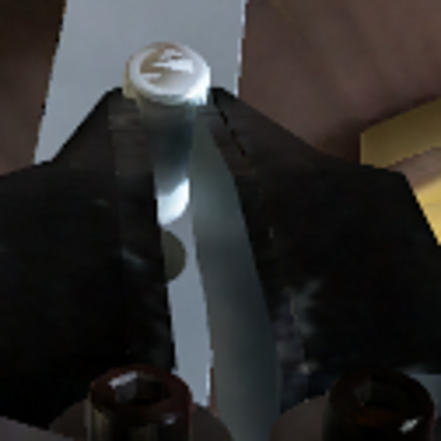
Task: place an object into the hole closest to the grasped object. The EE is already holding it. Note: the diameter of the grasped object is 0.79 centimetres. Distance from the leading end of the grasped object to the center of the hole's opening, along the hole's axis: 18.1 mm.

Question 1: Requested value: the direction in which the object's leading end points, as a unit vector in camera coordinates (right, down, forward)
[0.03, 0.60, 0.80]
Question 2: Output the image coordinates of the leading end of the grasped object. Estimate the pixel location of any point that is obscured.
x=154, y=202
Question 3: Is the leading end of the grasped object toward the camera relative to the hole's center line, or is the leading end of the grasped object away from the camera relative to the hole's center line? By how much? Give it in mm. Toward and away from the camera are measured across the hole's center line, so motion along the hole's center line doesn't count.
Toward, 6.5 mm
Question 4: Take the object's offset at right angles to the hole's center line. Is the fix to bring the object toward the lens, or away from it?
Away from the lens, 6.5 mm.
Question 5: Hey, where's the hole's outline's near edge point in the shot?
x=145, y=286
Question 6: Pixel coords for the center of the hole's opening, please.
x=148, y=255
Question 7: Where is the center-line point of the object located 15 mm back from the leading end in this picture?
x=163, y=101
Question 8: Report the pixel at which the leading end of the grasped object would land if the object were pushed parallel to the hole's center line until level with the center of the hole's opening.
x=143, y=300
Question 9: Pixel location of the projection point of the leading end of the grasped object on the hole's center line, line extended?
x=160, y=154
